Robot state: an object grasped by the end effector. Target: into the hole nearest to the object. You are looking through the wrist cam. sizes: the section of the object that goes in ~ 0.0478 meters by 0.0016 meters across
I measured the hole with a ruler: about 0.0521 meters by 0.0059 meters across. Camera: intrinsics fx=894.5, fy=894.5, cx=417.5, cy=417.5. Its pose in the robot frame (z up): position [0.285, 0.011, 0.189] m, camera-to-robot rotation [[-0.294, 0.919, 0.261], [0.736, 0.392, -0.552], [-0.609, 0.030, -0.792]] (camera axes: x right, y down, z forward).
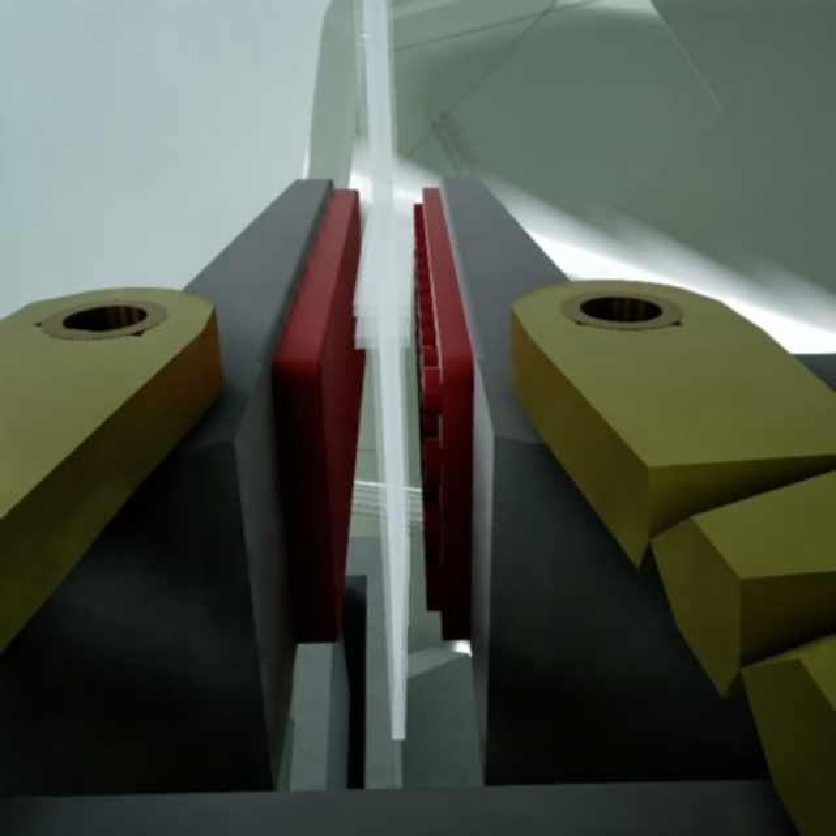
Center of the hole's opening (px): [347, 692]
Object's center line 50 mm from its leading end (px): [389, 302]
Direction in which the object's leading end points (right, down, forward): [0.03, 0.90, 0.44]
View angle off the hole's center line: 36.2°
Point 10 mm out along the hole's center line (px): [343, 654]
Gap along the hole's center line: 20 mm
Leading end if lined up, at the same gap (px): [337, 612]
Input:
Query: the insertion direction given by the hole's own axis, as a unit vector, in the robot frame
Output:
[0.88, 0.00, -0.47]
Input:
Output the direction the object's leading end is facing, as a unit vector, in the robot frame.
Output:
[0.93, 0.13, -0.34]
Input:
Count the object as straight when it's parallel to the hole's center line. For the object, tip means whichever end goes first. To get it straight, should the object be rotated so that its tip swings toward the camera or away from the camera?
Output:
Away from the camera
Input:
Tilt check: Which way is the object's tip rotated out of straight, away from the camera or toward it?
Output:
The tip is rotated 11.1° toward the camera.
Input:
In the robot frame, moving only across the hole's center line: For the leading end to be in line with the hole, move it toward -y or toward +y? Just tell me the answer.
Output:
-y
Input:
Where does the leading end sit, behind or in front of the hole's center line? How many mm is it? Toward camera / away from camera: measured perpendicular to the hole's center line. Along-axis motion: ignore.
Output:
In front, 3 mm
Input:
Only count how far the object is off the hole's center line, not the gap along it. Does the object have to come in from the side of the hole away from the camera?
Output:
No
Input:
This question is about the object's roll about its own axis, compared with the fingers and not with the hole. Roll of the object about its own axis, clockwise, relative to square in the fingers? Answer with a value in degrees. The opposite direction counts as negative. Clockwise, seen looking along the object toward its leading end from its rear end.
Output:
1.5
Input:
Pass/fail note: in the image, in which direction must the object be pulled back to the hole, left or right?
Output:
Left
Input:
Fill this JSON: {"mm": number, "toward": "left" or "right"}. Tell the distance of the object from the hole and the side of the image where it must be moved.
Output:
{"mm": 10, "toward": "left"}
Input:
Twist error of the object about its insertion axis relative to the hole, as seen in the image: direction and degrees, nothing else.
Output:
clockwise 2.3°
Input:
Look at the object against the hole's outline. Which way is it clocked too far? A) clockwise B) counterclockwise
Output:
A
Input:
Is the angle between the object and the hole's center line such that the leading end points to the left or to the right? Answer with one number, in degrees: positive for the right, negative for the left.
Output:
-1.4
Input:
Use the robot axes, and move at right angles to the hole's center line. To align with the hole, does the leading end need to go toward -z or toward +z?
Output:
+z
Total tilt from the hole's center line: 11.2°
